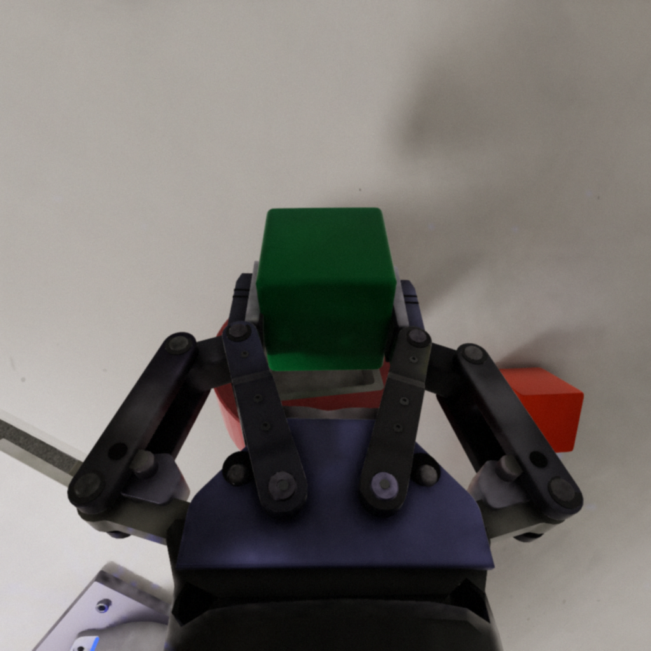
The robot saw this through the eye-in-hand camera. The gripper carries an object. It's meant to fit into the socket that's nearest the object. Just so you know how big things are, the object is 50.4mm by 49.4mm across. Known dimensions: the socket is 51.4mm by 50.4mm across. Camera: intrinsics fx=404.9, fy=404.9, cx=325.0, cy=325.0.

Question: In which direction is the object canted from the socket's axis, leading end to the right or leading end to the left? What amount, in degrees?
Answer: Right, 1°
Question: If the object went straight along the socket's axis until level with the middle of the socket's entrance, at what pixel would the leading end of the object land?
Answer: (324, 360)
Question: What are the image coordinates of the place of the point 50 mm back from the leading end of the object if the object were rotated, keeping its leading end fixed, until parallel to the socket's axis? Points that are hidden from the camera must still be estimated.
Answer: (327, 240)
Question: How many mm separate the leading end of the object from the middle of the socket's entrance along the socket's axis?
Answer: 23 mm
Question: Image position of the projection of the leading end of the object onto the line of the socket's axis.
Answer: (318, 318)
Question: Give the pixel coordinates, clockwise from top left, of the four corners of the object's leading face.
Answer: (276, 295), (371, 294), (382, 371), (269, 373)
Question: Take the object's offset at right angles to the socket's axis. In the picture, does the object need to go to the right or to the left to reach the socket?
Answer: It needs to go to the left.
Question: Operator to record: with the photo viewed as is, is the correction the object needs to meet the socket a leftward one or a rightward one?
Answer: Leftward
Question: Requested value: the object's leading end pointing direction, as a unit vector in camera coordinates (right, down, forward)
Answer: [0.00, 0.69, 0.72]
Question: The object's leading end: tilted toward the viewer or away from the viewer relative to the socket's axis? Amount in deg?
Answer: Away, 1°
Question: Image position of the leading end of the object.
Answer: (325, 330)
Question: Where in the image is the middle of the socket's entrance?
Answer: (318, 349)
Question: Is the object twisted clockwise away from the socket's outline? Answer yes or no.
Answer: Yes
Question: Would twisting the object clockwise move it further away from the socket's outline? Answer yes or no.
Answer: Yes
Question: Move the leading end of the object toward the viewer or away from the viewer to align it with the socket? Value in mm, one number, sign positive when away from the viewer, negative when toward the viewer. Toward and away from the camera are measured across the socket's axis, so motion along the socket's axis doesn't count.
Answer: 8
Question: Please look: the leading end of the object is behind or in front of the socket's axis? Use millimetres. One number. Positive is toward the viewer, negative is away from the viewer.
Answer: 8
